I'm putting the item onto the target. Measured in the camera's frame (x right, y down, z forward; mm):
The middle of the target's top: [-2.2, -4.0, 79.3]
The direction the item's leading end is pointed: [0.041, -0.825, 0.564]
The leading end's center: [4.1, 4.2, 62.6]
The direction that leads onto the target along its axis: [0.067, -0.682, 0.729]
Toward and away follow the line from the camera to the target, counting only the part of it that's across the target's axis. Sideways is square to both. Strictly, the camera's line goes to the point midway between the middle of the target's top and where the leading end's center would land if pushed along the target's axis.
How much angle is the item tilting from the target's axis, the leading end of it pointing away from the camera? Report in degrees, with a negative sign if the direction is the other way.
-12.5
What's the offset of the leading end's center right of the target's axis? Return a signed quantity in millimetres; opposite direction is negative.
+7.2
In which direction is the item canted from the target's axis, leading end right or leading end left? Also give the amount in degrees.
2.1 deg left
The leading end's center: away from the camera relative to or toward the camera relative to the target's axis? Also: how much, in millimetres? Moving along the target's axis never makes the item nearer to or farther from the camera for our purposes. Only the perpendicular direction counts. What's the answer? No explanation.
5.8 mm toward
